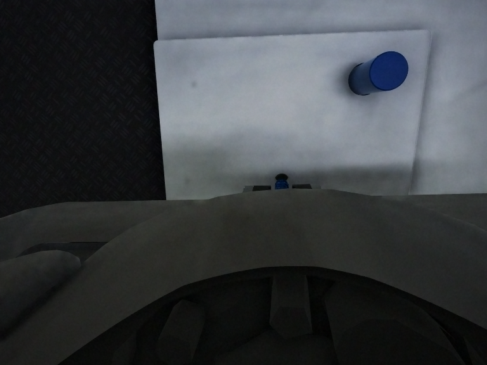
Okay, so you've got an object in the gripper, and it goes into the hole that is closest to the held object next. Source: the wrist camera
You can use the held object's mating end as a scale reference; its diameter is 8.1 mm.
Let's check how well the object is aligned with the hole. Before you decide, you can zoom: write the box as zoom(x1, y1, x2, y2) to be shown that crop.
zoom(230, 140, 330, 240)
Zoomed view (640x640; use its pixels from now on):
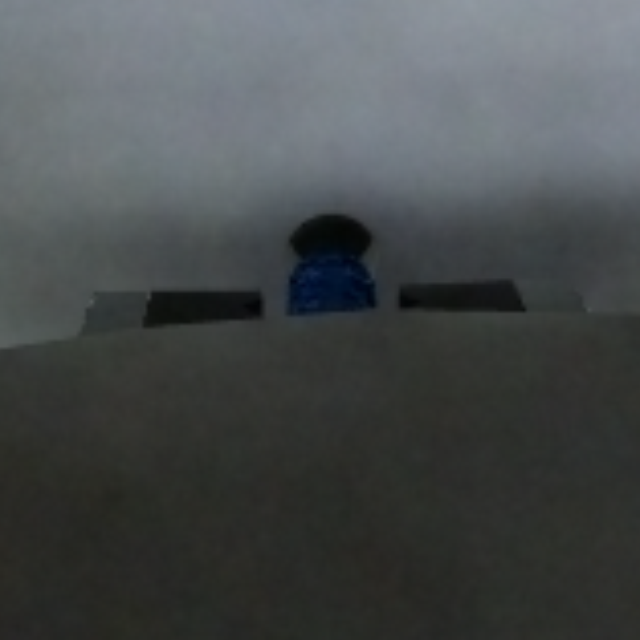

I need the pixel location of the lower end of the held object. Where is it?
[331, 288]

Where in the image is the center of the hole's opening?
[331, 260]

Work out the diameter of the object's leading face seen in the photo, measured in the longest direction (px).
88

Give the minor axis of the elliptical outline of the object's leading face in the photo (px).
77

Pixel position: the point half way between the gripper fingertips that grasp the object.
[331, 365]

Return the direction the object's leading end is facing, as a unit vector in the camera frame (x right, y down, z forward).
[0.11, -0.43, 0.90]

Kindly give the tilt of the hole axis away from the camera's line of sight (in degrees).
14

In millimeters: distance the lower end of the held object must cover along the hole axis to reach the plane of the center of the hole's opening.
Can't tell exactly from nearly end-on: roughly 0 to 8 mm. A look from the side would settle it.

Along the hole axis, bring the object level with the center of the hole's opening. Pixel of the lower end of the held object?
[331, 278]

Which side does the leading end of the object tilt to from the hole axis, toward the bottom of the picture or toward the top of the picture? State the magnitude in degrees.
11° up

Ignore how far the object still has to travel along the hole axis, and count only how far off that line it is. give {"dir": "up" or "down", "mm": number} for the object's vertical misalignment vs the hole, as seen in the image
{"dir": "down", "mm": 1.9}

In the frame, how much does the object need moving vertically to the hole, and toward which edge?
1.9 mm, toward the top edge
